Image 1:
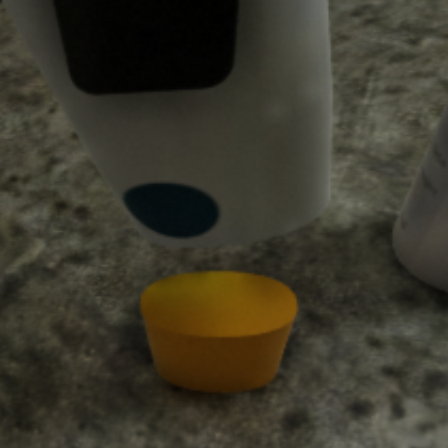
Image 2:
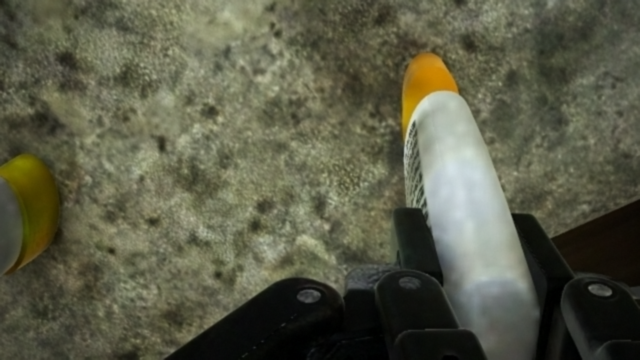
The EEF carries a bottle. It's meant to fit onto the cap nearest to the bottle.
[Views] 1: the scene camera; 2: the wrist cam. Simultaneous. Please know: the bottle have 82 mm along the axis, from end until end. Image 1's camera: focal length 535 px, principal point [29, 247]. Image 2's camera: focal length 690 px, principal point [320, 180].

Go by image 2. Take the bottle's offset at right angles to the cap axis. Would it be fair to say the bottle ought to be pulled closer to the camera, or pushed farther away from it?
pushed

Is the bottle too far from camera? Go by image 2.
No

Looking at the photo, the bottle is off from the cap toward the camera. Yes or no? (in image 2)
Yes

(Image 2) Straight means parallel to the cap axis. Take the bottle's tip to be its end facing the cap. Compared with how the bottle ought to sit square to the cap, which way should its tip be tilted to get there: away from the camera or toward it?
Away from the camera

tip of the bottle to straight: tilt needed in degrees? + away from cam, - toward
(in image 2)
+13°

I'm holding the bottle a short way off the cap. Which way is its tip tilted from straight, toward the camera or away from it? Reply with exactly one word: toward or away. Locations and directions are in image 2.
toward
